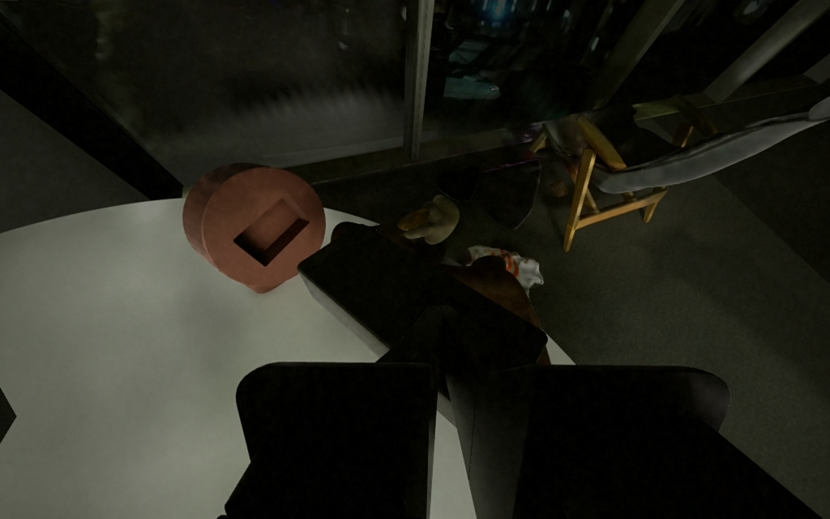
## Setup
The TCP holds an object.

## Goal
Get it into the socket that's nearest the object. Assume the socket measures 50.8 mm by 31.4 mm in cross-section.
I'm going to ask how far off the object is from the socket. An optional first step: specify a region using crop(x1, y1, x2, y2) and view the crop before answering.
crop(190, 100, 490, 400)
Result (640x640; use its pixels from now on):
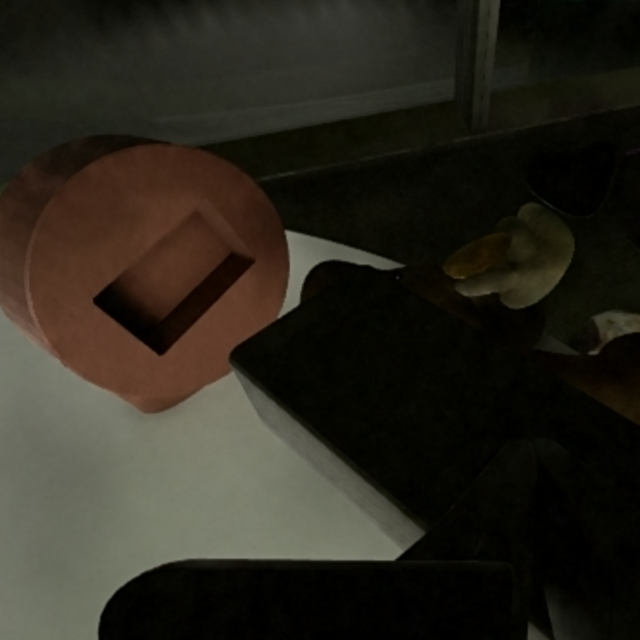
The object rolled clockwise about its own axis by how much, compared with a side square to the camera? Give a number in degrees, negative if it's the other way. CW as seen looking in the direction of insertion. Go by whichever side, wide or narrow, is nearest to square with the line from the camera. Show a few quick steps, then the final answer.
Across its leading end, its midline runs from (244, 386) to (369, 297)
Square to the camera, that would run from (260, 402) to (359, 278)
So it's rolled about 23° clockwise
So: 23
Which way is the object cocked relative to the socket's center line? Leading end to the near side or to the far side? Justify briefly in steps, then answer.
If it were straight, the object would be seen about 43° from end-on
It's seen about 49° from end-on
Its rear end leans 49 - 43 = 6° to the far side, so its leading end points to the near side
So: Near side
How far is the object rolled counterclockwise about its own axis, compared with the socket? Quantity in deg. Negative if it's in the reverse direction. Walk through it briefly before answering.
Across its leading end, its midline runs from (244, 386) to (369, 297)
Matched to the socket, that would run from (251, 396) to (365, 286)
So it's rolled about 12° clockwise
So: -12
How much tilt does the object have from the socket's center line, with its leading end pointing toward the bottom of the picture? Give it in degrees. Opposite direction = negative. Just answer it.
-10
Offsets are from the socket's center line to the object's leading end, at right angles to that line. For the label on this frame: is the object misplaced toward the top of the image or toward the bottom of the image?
Bottom
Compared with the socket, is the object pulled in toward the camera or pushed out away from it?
Pushed out
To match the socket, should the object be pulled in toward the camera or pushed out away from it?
Pulled in
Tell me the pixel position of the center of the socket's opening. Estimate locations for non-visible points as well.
(183, 278)
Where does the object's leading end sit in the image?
(311, 338)
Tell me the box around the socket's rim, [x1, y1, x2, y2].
[90, 197, 257, 357]
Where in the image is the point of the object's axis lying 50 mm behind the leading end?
(430, 427)
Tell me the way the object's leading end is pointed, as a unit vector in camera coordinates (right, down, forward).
[-0.77, -0.47, 0.44]
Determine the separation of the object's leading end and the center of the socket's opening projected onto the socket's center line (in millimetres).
65.3 mm
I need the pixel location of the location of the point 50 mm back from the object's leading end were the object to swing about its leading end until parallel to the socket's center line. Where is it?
(438, 394)
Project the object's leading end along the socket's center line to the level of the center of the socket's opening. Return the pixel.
(194, 287)
